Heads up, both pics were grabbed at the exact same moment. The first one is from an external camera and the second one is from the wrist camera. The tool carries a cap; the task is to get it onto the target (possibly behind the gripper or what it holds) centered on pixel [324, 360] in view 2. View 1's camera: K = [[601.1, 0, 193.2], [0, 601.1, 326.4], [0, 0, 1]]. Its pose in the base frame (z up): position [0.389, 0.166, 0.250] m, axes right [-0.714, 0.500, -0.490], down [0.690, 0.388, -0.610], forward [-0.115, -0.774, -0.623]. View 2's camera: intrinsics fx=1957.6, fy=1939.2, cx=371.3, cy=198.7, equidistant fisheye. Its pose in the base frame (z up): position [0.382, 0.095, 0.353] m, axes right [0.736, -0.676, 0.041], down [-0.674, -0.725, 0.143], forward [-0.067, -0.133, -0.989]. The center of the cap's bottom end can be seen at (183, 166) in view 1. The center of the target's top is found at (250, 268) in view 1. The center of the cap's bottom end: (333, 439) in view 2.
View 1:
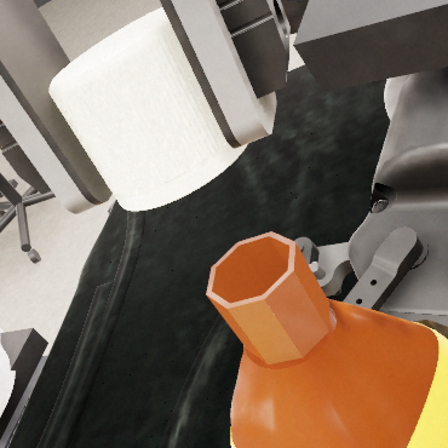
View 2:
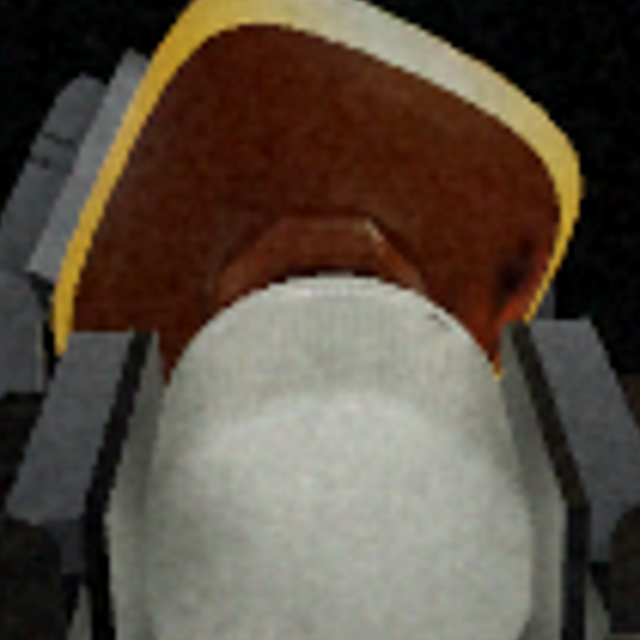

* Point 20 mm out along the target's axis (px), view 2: (328, 410)
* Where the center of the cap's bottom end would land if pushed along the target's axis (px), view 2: (326, 358)
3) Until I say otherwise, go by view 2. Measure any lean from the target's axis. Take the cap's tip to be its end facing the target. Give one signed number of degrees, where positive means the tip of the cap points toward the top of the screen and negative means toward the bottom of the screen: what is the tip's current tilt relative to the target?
8.2
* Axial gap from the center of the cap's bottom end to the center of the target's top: 30.2 mm
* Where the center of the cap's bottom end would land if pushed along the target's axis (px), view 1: (249, 269)
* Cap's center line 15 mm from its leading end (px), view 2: (336, 516)
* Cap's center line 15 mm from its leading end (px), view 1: (144, 96)
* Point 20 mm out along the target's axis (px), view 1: (208, 203)
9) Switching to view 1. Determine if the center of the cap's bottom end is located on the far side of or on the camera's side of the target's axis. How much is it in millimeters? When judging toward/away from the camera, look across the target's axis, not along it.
0.1 mm to the camera's side
